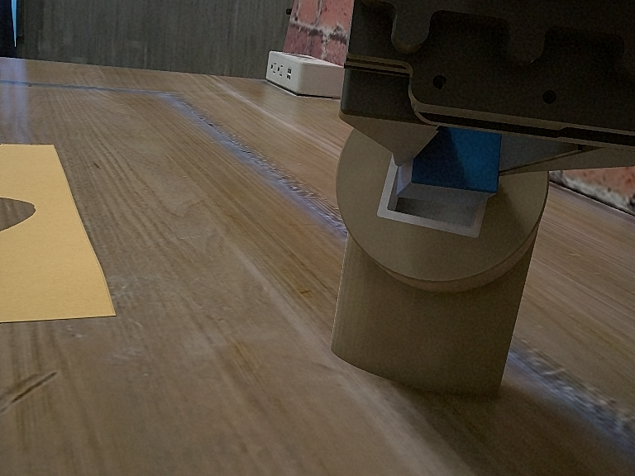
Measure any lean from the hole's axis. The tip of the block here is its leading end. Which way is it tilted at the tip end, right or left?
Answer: left
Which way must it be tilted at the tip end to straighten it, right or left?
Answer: right
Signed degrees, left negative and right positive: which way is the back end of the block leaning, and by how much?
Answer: +16°
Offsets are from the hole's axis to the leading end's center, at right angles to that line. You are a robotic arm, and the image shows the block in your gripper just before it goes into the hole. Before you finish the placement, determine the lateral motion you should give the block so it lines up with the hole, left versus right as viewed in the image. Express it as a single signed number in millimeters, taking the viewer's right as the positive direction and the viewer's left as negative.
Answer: -1.2 mm
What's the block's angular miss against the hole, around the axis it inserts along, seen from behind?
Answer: 8 degrees counterclockwise
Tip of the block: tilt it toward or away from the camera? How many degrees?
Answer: Toward, 8°
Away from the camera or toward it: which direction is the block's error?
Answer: Away from the camera.
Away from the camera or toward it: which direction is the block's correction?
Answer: Toward the camera.
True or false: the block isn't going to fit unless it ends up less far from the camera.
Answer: True
